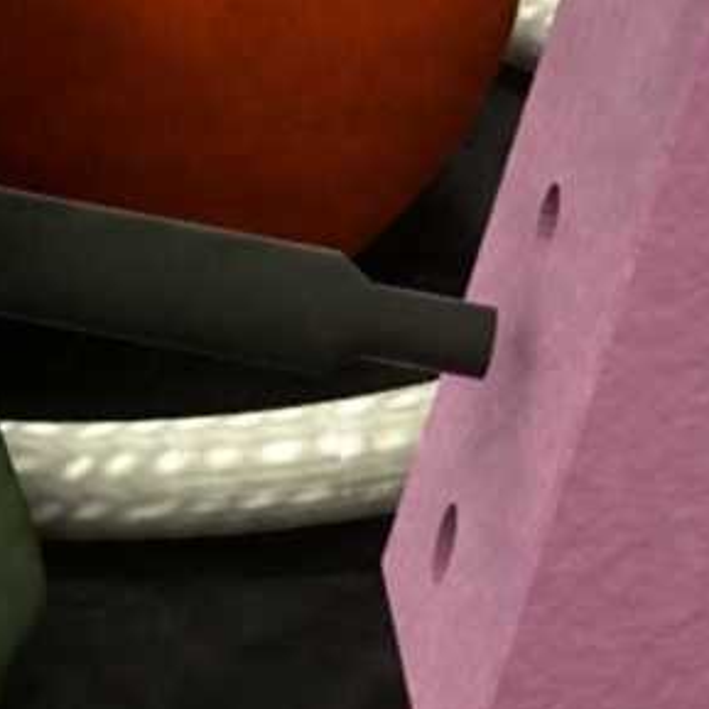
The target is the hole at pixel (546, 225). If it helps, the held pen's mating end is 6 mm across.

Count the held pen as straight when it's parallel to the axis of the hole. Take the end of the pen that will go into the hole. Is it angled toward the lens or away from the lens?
Toward the lens
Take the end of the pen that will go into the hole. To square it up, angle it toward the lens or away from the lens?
Away from the lens
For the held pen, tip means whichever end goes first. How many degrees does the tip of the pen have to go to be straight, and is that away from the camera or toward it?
4°, away from the camera
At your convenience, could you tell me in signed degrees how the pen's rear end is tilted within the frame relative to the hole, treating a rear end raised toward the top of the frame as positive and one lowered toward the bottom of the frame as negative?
-2°
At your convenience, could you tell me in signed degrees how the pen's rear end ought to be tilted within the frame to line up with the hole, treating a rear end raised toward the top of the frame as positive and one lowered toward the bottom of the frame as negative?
+2°
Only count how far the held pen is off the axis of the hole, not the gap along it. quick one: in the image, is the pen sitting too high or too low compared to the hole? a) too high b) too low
b
